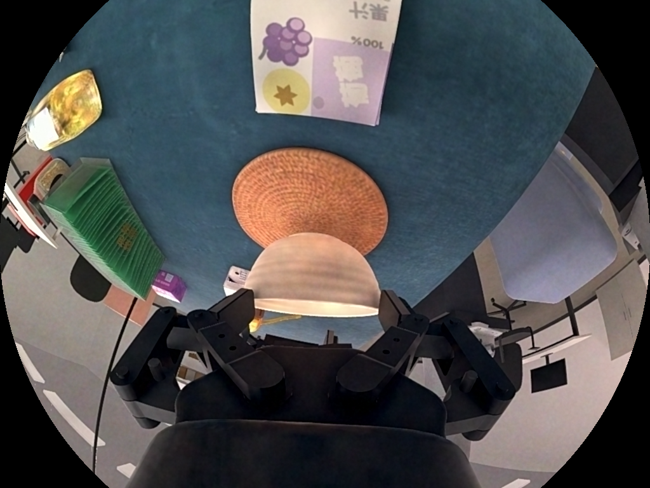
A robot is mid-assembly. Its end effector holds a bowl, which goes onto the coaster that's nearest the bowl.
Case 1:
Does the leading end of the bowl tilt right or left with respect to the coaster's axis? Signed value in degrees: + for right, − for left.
-7

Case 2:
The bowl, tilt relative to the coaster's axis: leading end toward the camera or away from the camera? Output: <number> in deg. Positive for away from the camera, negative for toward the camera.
-13

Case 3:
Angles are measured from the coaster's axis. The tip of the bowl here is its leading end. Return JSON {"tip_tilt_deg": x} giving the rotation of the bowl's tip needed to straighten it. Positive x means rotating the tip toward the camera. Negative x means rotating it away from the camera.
{"tip_tilt_deg": -13}

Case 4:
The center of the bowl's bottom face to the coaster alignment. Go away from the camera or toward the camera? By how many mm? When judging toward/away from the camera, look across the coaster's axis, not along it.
away, 3.8 mm

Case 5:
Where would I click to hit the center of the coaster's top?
(305, 222)

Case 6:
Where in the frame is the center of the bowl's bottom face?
(314, 245)

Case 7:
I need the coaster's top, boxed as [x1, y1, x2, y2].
[232, 152, 386, 265]

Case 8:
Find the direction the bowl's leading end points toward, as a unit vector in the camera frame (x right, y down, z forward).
[0.07, -0.92, 0.39]

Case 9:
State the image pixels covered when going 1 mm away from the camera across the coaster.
0.7

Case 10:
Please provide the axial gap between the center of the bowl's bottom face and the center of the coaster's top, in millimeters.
25.8 mm

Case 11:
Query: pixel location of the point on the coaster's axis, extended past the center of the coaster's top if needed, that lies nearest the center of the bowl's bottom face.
(299, 244)

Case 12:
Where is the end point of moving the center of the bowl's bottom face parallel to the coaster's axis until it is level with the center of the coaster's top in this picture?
(318, 223)
